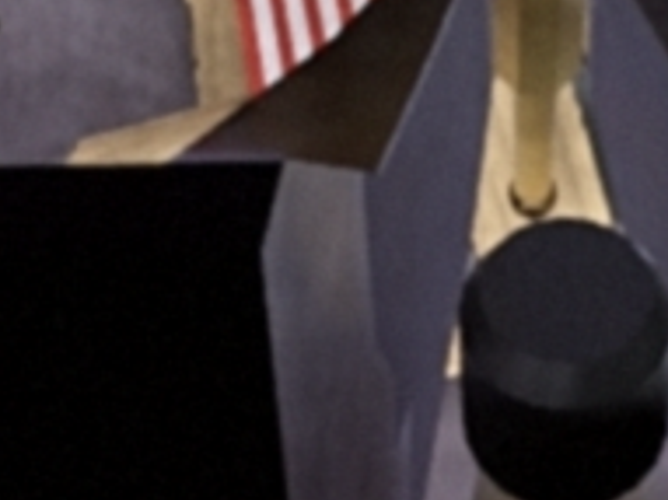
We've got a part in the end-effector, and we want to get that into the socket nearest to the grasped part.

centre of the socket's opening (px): (533, 192)
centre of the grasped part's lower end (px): (532, 187)
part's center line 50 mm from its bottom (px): (537, 26)

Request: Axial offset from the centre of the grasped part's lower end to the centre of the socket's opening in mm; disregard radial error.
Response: Can't tell exactly from nearly end-on: probably 0 to 20 mm. A look from the side would settle it.
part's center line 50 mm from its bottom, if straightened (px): (533, 123)
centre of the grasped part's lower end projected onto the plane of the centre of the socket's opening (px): (531, 192)

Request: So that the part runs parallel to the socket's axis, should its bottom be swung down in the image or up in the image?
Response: up

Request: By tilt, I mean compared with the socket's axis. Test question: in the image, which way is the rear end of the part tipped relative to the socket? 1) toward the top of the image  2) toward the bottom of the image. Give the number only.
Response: 1
